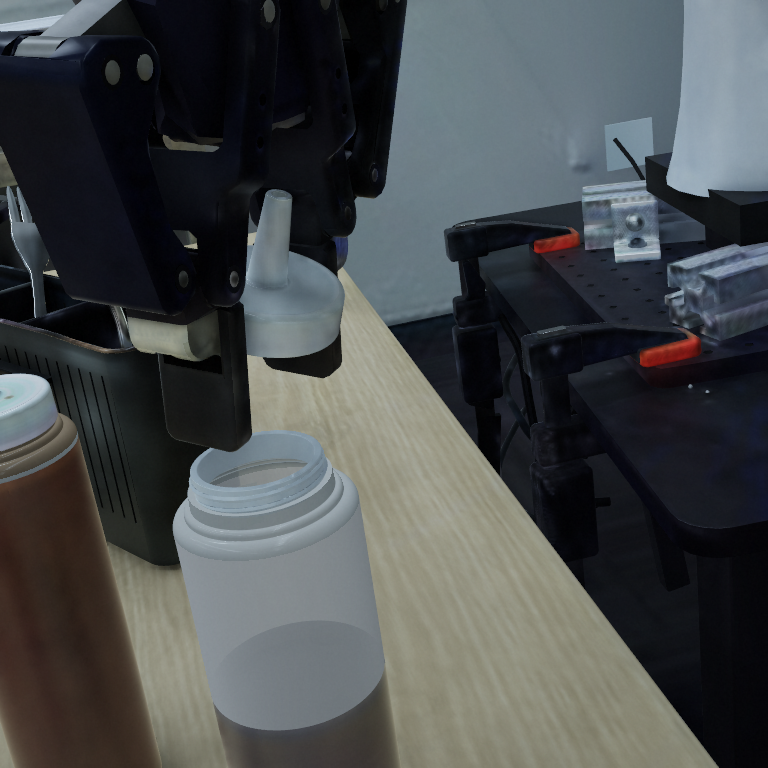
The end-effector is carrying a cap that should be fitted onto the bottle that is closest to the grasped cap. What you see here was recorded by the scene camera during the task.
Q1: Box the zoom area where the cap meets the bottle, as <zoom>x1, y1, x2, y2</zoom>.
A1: <zoom>40, 190, 470, 620</zoom>
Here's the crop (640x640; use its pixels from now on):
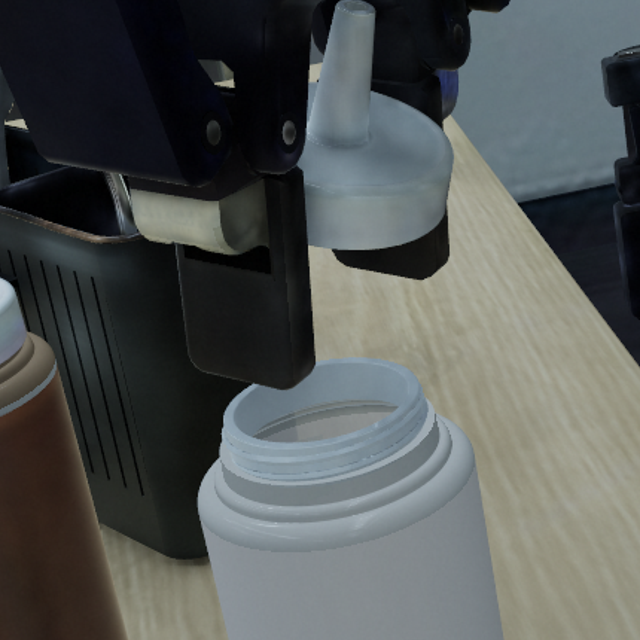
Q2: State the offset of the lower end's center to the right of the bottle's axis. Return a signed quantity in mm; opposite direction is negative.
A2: 8.0
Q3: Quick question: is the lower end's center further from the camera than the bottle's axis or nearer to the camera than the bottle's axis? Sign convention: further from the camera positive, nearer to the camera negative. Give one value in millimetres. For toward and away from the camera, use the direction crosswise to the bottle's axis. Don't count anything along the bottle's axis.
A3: 10.3
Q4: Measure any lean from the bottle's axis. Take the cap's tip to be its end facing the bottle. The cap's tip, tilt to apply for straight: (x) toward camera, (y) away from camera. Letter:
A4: x
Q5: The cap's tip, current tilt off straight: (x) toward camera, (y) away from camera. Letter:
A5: y
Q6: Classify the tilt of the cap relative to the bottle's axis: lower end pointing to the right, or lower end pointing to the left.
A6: left
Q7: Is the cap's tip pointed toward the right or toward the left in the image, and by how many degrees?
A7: Toward the left, 16°
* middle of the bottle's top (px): [321, 399]
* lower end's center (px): [329, 189]
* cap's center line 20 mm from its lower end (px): [345, 82]
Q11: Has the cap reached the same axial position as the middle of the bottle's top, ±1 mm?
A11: no
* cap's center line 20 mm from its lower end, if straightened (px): [308, 75]
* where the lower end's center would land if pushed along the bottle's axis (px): [362, 367]
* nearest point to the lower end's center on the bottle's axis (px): [285, 216]
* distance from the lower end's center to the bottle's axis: 13.0 mm
